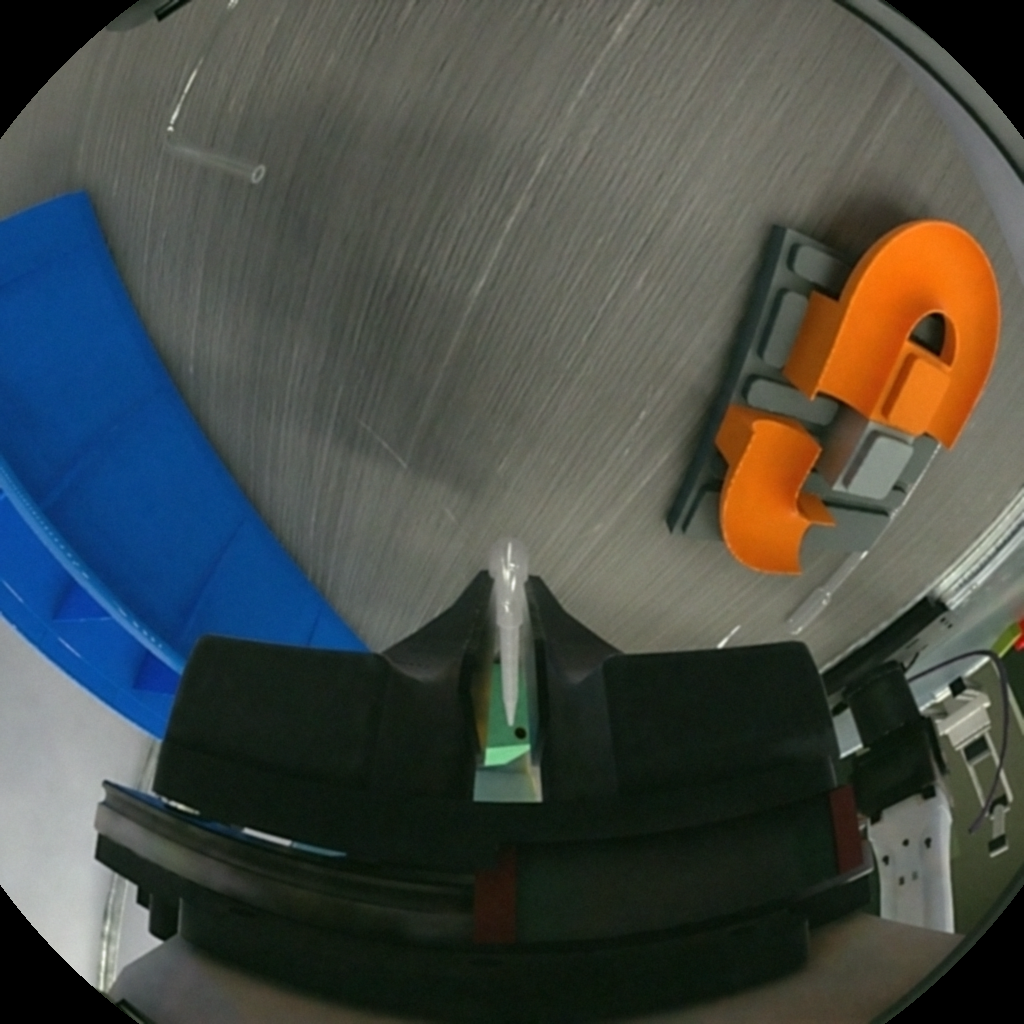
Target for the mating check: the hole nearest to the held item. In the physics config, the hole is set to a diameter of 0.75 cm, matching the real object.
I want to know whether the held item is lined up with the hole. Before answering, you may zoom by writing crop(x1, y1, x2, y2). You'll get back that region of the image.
crop(470, 680, 570, 780)
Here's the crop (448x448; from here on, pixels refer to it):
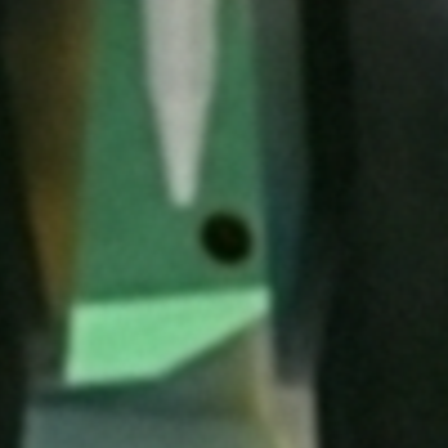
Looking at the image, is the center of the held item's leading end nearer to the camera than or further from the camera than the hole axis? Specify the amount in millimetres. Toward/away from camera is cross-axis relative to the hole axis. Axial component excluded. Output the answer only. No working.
Nearer, 3 mm
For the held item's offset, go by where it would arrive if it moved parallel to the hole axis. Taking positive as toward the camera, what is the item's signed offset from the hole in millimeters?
+3 mm
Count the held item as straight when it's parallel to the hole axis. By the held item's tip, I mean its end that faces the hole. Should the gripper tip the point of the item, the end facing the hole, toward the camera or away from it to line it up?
Toward the camera
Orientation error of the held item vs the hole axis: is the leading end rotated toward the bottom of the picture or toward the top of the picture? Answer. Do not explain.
Down
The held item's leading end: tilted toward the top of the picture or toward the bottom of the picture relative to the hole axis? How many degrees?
Down, 14.6 degrees
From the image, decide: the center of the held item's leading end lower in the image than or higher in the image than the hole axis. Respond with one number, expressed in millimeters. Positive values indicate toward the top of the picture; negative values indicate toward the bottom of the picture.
8
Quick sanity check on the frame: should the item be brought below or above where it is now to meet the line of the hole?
Below
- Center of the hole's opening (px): (226, 238)
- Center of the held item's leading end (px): (182, 195)
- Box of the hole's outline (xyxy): [200, 212, 252, 264]
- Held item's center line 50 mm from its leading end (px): (180, 46)
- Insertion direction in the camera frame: [-0.41, 0.68, 0.61]
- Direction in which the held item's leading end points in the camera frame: [0.00, 0.73, 0.68]
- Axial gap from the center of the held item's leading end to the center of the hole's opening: 2 mm
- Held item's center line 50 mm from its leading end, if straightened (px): (366, 52)
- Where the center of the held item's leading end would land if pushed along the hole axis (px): (174, 201)
